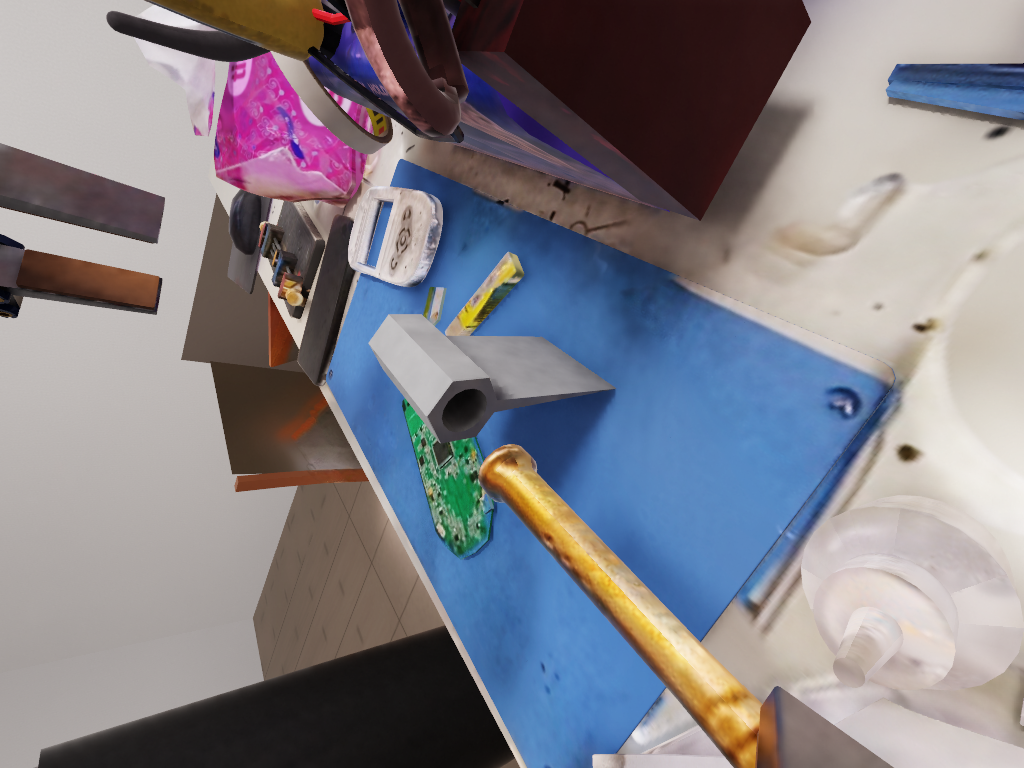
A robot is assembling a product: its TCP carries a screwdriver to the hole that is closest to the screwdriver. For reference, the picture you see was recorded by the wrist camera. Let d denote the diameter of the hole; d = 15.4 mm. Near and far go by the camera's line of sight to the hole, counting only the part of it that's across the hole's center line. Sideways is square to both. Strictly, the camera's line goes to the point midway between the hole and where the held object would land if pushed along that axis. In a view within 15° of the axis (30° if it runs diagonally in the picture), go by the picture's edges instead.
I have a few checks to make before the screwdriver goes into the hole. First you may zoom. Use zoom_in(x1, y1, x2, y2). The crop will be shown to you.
zoom_in(430, 390, 720, 680)
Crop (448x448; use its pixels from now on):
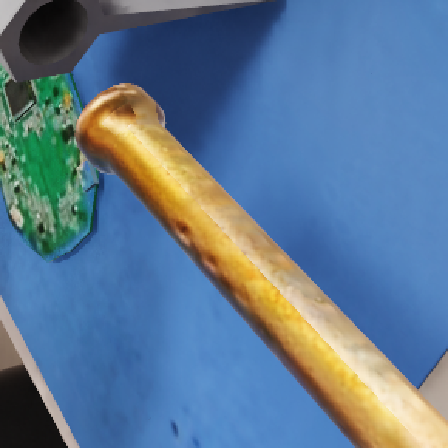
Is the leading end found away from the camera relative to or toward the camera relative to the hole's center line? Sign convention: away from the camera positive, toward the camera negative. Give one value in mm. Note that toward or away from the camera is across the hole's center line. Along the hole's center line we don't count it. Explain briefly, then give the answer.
Leading end at (109, 116), hole at (54, 32)
Gap along the axis ≈ 24.1 mm
Pushed straight in, it lands at (44, 42)
Its miss has a component of 0.7 px away from the camera
Scale that way ≈ 3.54 px/mm
Offset = 0.7 / 3.54 = 0.2 mm
Answer: 0.2
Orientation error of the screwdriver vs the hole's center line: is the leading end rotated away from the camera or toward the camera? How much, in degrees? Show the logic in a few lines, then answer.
If it were straight, the screwdriver would be seen about 54° from end-on
It's seen about 48° from end-on
Its rear end leans 54 - 48 = 6° toward the camera, so its leading end points away from the camera
Answer: Away, 6°
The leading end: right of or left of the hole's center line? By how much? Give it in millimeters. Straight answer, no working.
Left, 2.8 mm
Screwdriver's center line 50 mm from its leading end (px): (319, 345)
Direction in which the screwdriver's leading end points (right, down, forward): [-0.52, -0.42, 0.74]
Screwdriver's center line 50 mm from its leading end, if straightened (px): (322, 360)
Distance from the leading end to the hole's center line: 2.8 mm
